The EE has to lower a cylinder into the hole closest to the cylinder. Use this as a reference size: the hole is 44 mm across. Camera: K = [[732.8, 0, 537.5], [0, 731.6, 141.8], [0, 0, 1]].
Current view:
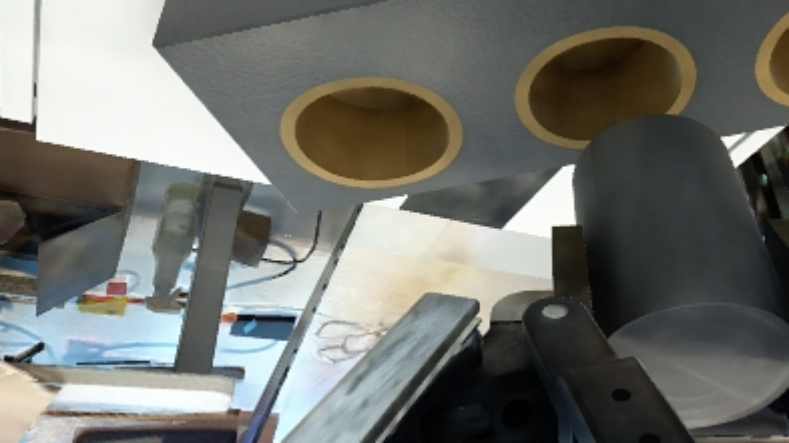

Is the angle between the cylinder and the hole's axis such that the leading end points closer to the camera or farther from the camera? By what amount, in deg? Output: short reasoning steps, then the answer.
If it were straight, the cylinder would be seen about 57° from end-on
It's seen about 41° from end-on
Its tail end leans 57 - 41 = 16° closer to the camera, so its leading end points farther from the camera
Answer: farther, 16 degrees
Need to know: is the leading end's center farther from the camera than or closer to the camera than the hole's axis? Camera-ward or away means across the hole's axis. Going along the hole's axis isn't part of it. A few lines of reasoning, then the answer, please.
Leading end at (651, 176), hole at (605, 93)
Gap along the axis ≈ 25.5 mm
Pushed straight in, it lands at (634, 104)
Its miss has a component of 17.3 px farther from the camera
Scale that way ≈ 2.2 px/mm
Offset = 17.3 / 2.2 = 7.9 mm
Answer: farther
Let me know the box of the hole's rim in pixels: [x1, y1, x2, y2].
[528, 37, 681, 141]
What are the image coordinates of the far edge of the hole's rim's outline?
(616, 138)
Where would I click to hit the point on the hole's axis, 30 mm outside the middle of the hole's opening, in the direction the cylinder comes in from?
(623, 180)
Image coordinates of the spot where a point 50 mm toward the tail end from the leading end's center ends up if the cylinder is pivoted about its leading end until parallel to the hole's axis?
(693, 355)
